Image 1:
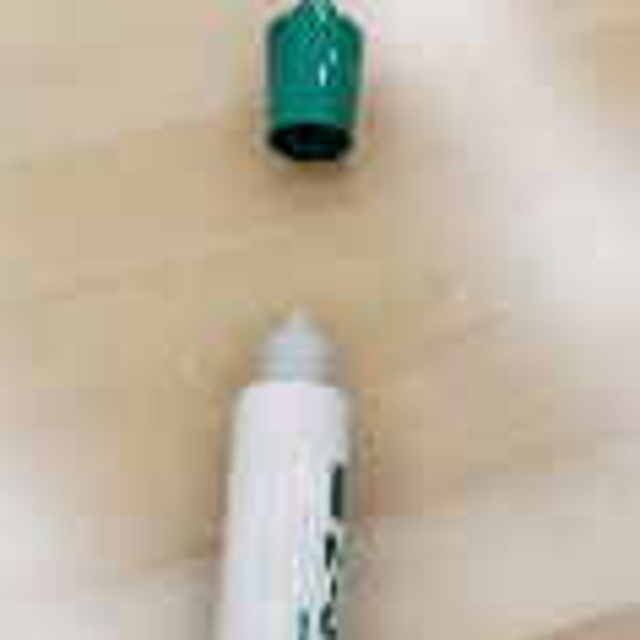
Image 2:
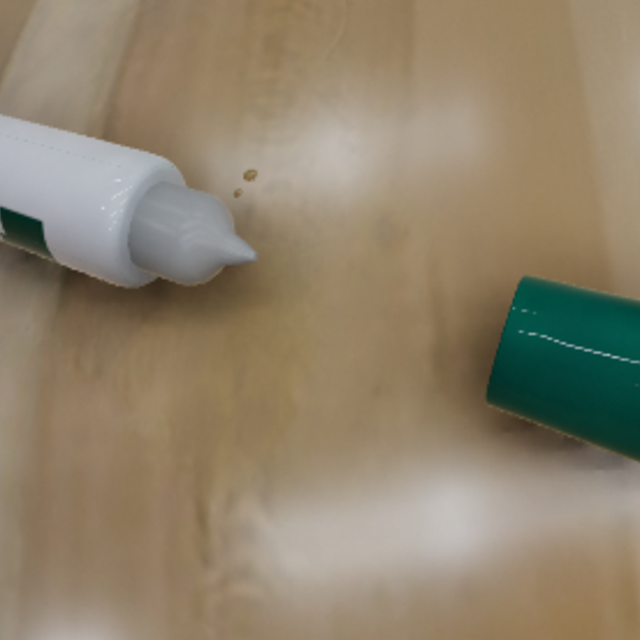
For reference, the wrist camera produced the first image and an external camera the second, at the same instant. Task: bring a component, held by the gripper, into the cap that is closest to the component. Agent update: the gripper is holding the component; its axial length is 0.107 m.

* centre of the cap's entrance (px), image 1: [309, 142]
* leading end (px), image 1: [298, 307]
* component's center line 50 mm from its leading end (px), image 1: [279, 616]
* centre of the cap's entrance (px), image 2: [504, 339]
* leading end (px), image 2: [255, 257]
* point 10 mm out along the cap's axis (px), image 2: [420, 313]
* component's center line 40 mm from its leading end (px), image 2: [23, 184]
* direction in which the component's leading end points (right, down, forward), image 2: [0.95, 0.28, -0.17]
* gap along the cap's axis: 31 mm
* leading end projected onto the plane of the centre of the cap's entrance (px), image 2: [505, 333]
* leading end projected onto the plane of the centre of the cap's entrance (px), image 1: [308, 139]
